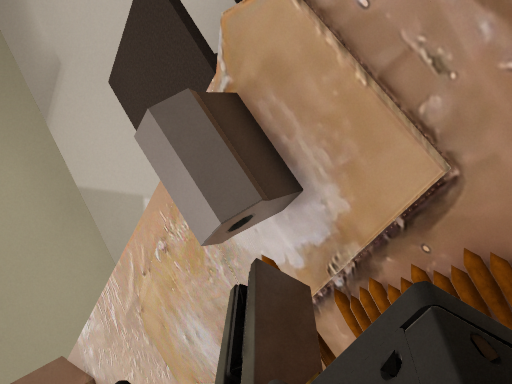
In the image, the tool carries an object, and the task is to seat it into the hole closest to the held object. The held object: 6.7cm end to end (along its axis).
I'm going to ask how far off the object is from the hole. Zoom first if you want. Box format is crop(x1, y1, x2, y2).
crop(200, 180, 300, 280)
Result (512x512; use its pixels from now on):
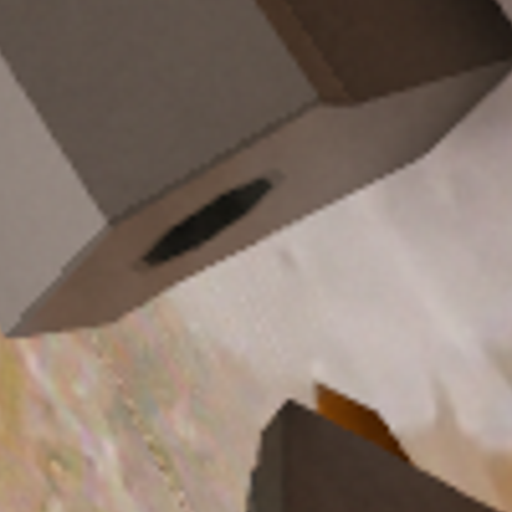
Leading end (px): (314, 380)
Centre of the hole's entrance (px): (208, 222)
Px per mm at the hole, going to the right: 12.5
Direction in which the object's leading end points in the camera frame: [-0.53, -0.79, 0.32]
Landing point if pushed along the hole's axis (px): (215, 227)
